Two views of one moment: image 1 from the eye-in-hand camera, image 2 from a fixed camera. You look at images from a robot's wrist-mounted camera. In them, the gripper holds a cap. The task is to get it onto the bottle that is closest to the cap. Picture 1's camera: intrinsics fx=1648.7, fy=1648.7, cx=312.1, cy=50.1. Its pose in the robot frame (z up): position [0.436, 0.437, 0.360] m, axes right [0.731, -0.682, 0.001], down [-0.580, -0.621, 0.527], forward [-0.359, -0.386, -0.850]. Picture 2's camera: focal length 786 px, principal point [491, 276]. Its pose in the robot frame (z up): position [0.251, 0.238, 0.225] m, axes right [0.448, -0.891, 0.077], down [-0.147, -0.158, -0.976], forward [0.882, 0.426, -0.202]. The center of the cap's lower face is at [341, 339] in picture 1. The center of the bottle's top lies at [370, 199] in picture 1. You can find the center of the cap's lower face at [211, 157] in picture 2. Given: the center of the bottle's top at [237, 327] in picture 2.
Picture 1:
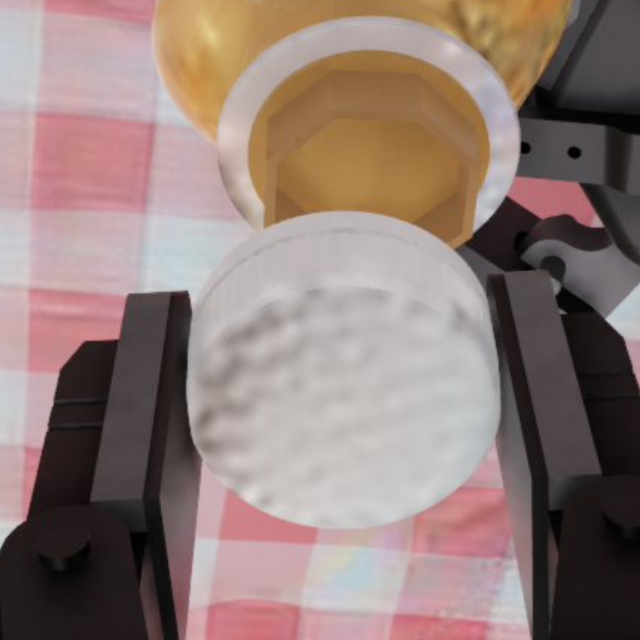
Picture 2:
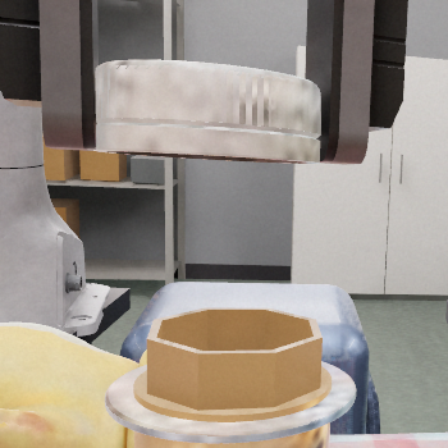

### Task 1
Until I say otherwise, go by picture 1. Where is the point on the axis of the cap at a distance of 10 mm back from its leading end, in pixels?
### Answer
[343, 392]
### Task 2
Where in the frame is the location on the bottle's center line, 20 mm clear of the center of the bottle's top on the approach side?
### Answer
[375, 298]
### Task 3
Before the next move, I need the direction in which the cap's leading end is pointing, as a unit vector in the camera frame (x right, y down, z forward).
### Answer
[-0.01, -0.44, 0.90]
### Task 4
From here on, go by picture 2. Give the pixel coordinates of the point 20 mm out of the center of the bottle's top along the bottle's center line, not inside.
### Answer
[238, 214]
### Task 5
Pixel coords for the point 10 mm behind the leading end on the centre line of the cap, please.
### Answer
[211, 97]
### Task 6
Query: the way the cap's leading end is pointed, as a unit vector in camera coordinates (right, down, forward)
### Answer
[-0.05, 0.99, 0.11]
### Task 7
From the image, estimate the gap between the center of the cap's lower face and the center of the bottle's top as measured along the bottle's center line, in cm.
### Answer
2.93 cm
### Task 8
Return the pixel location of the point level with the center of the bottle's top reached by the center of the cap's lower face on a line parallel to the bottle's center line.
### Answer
[210, 325]
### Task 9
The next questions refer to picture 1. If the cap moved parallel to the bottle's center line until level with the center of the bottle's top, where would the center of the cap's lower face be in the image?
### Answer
[338, 189]
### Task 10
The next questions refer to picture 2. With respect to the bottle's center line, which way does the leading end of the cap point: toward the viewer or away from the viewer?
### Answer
Toward
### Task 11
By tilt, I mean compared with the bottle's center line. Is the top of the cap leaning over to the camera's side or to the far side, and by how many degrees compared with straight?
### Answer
To the far side, 5.6 degrees.
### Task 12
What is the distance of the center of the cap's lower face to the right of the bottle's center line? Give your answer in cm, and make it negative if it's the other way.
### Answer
-0.44
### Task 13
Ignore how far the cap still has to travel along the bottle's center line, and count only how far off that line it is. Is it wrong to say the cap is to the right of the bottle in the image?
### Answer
Yes
